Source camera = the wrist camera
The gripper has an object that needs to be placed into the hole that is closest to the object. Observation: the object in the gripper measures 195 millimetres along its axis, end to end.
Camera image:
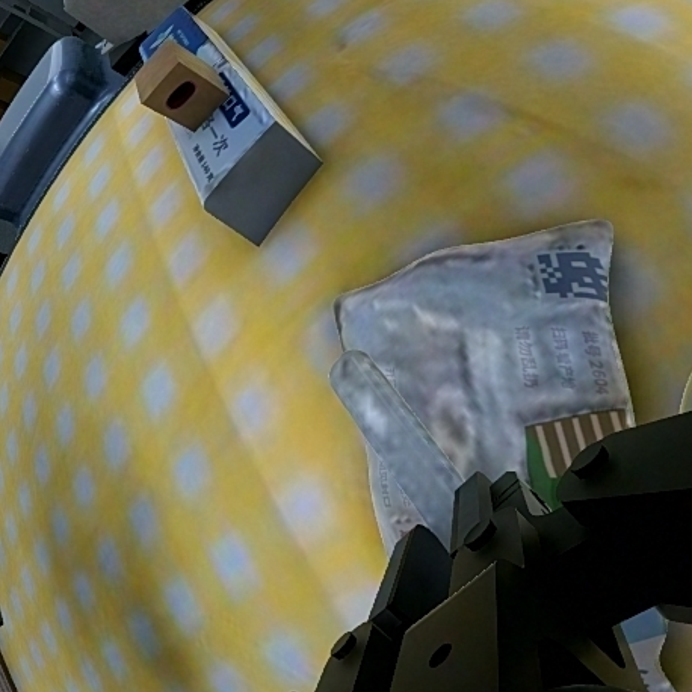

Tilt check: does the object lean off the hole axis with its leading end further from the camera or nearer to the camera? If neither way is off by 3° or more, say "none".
further
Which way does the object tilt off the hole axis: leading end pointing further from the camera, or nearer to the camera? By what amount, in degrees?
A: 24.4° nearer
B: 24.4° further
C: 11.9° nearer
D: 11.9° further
D
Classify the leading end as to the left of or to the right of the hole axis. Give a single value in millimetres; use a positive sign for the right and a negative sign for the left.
11
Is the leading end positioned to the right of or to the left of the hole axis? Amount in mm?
11 mm right
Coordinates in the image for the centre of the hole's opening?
(180, 95)
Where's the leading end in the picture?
(341, 357)
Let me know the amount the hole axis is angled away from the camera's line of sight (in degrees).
29.0
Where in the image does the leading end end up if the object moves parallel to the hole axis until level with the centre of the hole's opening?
(201, 86)
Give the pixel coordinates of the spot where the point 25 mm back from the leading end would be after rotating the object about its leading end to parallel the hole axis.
(380, 430)
